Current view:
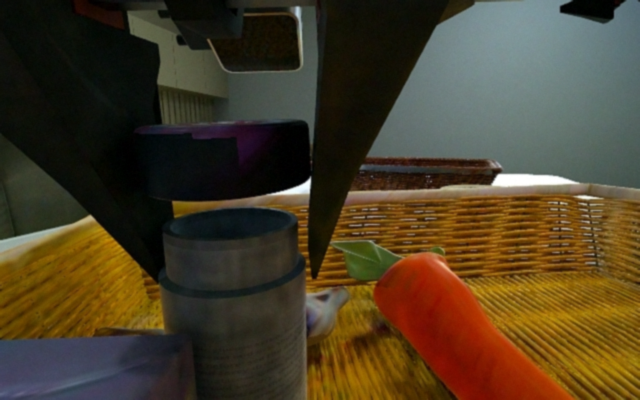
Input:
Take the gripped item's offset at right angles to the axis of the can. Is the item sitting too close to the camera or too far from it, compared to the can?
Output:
Too far
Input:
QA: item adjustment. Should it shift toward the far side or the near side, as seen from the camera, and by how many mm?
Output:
Near side, 3 mm
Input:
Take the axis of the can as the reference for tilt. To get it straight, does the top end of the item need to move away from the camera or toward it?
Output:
Away
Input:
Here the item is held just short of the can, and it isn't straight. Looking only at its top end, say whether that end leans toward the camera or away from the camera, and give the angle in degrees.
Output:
Toward the camera, 5°
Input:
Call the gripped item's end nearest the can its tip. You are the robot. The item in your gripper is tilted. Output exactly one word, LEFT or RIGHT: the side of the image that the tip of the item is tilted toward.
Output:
RIGHT
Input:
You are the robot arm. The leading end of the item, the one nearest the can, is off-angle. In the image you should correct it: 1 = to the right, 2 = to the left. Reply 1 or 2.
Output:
2
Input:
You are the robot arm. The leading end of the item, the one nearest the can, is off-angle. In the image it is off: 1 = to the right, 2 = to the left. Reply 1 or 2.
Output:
1
